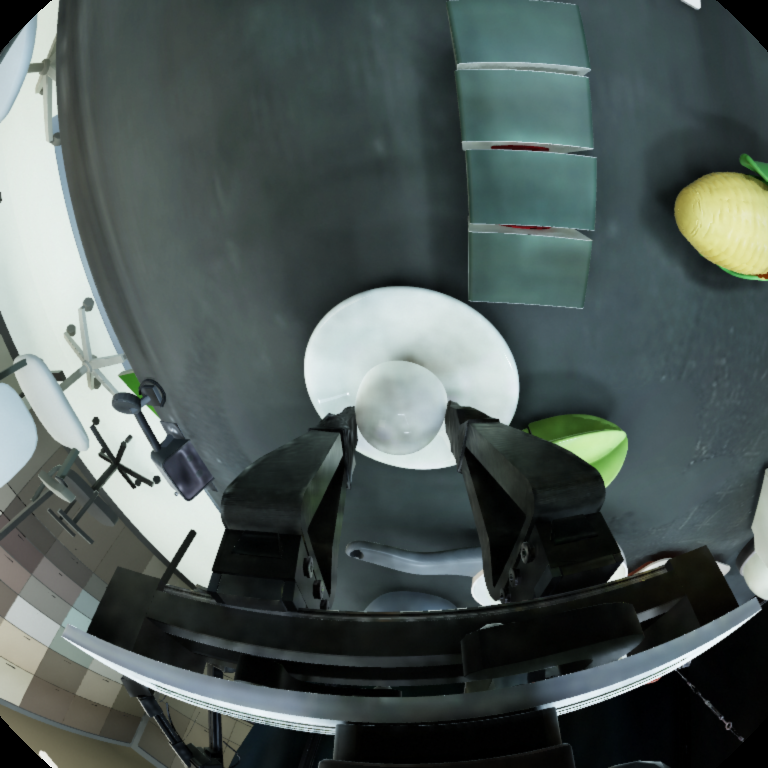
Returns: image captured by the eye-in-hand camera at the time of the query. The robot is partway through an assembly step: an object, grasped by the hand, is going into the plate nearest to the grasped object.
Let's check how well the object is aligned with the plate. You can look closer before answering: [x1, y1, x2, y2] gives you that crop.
[250, 170, 620, 540]
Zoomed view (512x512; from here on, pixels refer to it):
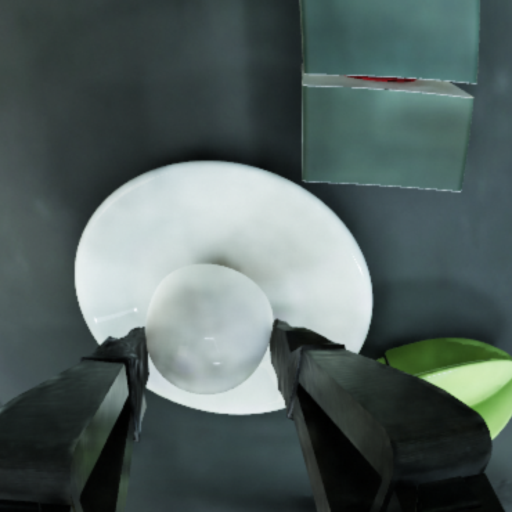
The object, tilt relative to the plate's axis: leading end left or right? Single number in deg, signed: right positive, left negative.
0.4
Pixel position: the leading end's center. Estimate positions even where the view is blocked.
(211,315)
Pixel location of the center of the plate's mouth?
(215,310)
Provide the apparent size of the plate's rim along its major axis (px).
271 px
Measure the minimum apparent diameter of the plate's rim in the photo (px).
217 px
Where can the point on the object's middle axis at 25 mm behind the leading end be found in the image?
(194,370)
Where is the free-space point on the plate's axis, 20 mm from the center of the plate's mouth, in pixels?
(203,350)
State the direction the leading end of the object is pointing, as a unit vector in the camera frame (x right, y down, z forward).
[0.22, -0.56, 0.80]
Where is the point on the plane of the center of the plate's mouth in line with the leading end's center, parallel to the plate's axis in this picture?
(215,301)
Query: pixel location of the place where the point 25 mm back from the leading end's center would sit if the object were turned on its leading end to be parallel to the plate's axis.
(195,370)
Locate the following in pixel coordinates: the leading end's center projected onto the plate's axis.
(211,324)
